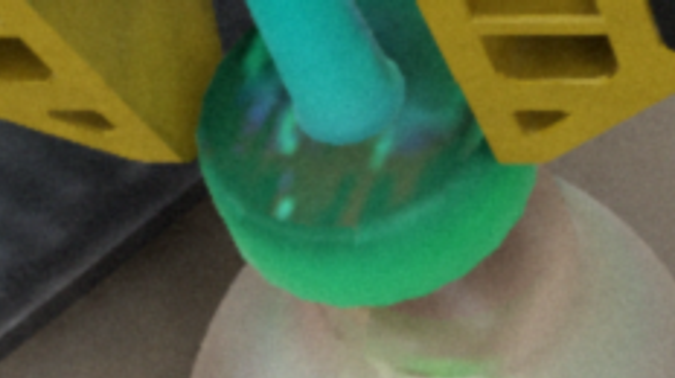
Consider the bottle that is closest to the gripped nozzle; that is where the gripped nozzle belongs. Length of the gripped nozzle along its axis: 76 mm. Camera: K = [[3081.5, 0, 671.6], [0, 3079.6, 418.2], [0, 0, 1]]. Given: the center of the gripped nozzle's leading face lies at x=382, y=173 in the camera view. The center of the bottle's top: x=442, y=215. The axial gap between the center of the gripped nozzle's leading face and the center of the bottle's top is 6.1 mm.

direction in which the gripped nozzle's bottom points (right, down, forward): [0.16, 0.49, 0.86]
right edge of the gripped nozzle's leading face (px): x=540, y=142

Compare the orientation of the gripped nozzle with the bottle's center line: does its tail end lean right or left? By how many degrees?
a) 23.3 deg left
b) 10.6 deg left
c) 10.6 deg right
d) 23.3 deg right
b

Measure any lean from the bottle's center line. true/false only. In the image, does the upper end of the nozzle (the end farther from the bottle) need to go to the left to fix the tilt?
false

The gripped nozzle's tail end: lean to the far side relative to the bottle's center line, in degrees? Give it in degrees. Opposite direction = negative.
2.2
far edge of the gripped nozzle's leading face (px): x=371, y=45
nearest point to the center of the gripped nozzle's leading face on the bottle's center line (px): x=440, y=182

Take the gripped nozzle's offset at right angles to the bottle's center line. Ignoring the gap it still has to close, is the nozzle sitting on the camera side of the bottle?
No

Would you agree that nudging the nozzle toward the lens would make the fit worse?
No

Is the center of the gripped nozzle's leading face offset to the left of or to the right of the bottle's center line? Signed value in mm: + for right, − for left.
-6

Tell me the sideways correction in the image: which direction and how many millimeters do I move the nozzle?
Right, 6 mm
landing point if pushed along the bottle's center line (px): x=385, y=207
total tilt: 10.8 deg
